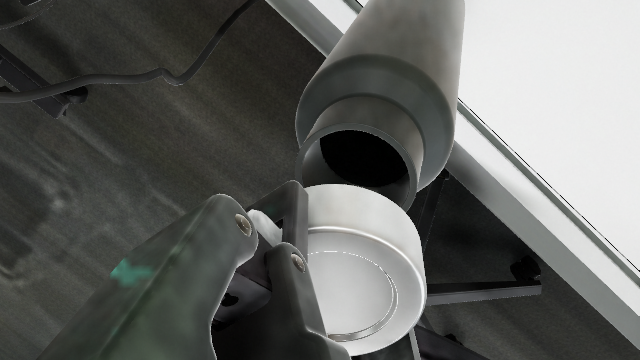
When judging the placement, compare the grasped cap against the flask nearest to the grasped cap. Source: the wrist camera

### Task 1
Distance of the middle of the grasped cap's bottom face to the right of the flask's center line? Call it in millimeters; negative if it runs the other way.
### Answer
2.8
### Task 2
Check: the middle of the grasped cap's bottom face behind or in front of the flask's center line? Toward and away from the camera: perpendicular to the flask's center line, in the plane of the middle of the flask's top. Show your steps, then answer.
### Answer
Leading end at (336, 251), flask at (354, 180)
Gap along the axis ≈ 36.0 mm
Pushed straight on, it lands at (356, 195)
Its miss has a component of 13.4 px away from the viewer
Scale that way ≈ 2.13 px/mm
Offset = 13.4 / 2.13 = 6.3 mm
=> behind
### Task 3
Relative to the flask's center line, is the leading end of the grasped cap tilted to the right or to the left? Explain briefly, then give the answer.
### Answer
Leading end at (336, 251)
20 mm back along its center line: (333, 295)
If it were straight, that would be at (322, 292)
The difference has a component of 11.8 px to the right
At about 3.26 px/mm, that's 11.8 / 3.26 = 3.6 mm
Its rear end leans asin(3.6 / 20) = 10° that way, so its leading end points to the left
=> left
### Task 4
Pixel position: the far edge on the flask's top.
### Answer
(337, 226)
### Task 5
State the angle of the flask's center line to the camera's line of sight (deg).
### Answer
33
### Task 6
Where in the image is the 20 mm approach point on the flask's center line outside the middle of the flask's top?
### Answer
(343, 208)
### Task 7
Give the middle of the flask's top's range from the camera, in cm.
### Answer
21.0 cm
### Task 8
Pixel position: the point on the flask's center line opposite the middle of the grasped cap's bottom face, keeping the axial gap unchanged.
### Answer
(333, 235)
